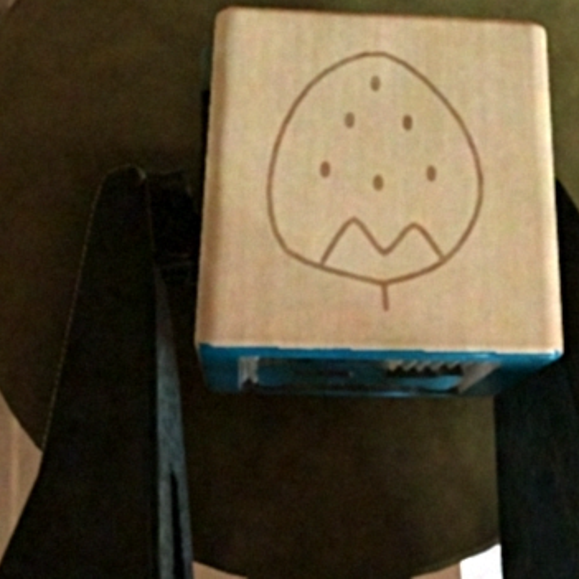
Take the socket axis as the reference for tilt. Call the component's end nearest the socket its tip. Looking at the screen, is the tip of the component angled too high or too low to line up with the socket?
Too low

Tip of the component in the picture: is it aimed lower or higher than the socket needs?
lower

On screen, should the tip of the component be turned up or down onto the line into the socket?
up

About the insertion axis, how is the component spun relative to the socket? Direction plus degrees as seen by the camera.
CW 4.4°

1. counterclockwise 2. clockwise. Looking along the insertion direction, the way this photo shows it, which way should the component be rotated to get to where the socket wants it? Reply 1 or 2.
1

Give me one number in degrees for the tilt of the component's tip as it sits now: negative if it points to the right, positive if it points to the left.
-8.4°

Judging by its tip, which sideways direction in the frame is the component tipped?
Right

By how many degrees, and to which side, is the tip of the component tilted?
8.4° to the right

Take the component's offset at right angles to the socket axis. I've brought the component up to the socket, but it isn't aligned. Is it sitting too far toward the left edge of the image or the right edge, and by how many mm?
The left edge, 1.5 mm

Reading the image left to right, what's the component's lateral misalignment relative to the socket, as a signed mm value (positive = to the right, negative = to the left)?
-1.5 mm

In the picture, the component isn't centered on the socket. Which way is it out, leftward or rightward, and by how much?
Leftward, 1.5 mm

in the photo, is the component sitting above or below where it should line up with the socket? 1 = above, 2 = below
2

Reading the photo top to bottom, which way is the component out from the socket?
Toward the bottom
